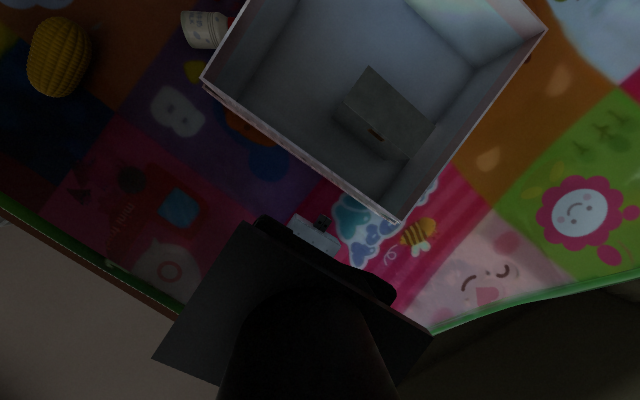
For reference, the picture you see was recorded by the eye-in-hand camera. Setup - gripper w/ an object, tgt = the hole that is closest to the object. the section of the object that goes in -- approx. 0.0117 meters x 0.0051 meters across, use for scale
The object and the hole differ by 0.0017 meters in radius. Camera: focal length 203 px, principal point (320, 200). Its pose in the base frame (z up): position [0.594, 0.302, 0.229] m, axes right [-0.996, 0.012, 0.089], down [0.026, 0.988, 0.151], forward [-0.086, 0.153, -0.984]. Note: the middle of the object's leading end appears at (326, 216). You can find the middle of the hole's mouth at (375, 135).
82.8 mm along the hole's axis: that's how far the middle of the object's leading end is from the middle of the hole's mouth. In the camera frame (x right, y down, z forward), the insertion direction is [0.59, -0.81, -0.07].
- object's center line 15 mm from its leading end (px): (316, 230)
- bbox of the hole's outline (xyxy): [367, 128, 384, 141]
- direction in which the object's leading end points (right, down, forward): [0.56, -0.82, -0.08]
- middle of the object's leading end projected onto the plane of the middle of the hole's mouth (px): (384, 138)
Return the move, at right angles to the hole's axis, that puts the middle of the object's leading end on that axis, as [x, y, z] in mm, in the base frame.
[4.8, -3.6, -6.4]
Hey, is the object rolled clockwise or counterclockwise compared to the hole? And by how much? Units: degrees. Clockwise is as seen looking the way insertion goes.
Unclear from this view: somewhere between 28° clockwise and 7° counterclockwise. A closer look or another angle would help.
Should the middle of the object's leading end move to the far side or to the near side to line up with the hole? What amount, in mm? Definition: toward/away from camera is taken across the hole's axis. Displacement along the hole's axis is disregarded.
Unclear from this view: probably between 3.0 mm to the far side and 14.0 mm to the far side. I'd look again from closer, or from another side.
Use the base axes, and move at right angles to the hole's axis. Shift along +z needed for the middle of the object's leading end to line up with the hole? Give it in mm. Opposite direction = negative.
-6.4
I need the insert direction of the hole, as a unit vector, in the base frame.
[-0.60, -0.80, 0.00]
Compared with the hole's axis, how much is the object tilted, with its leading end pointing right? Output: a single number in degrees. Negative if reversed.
-2
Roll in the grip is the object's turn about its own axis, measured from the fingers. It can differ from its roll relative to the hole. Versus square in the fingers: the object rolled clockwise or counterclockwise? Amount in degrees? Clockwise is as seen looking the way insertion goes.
Unclear from this view: somewhere between 14° clockwise and 21° counterclockwise. I'd look again from closer, or from another side.
